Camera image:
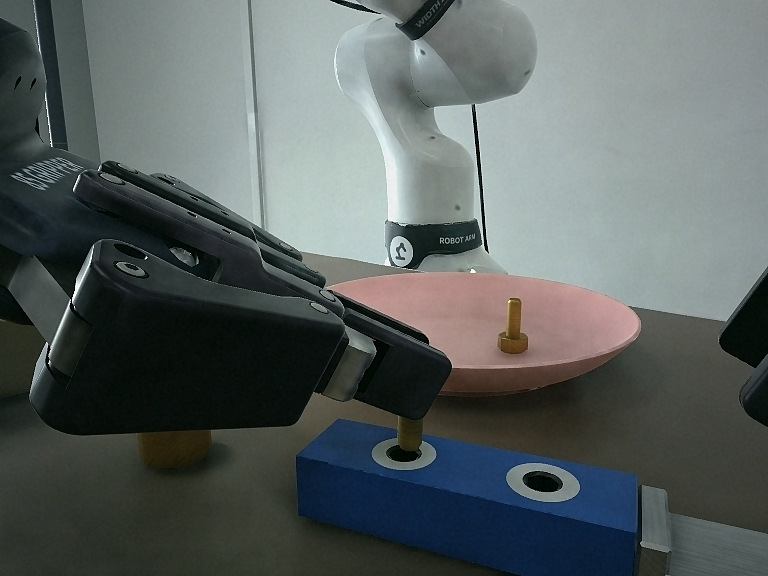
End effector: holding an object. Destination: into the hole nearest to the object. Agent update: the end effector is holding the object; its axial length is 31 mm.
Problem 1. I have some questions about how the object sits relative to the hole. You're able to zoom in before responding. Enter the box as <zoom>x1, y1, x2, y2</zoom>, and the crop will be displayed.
<zoom>360, 380, 460, 480</zoom>
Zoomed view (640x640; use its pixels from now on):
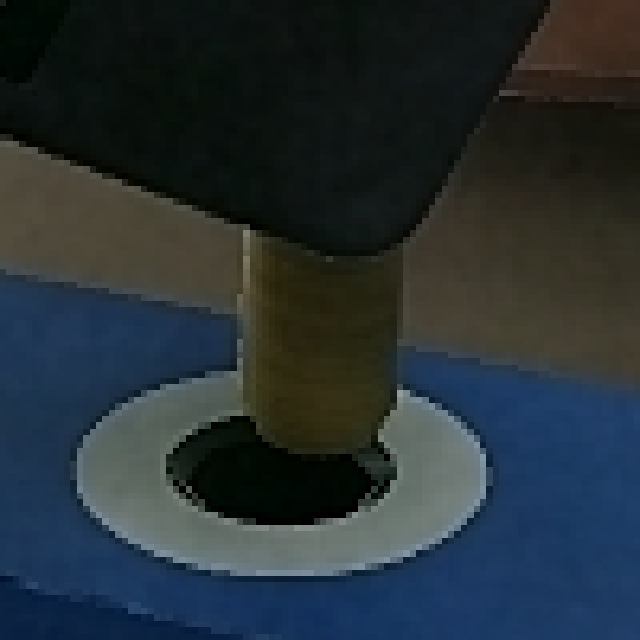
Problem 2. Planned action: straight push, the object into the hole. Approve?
No. Swing the object's back end 2° left and 4° away from the camera, pivoting on its bottom. Move the object 1.7 mm left. Then slide it straight in.
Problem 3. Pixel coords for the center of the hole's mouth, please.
(281, 467)
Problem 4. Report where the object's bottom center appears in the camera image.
(316, 426)
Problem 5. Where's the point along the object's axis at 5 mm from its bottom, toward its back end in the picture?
(320, 339)
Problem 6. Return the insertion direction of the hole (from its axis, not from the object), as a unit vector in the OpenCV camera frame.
[0.01, 0.97, 0.23]
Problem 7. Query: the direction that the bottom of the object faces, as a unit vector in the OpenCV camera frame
[-0.03, 0.96, 0.29]
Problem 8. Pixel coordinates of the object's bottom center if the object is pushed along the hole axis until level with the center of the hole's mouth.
(316, 463)
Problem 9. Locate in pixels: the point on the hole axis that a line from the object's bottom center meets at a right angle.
(281, 430)
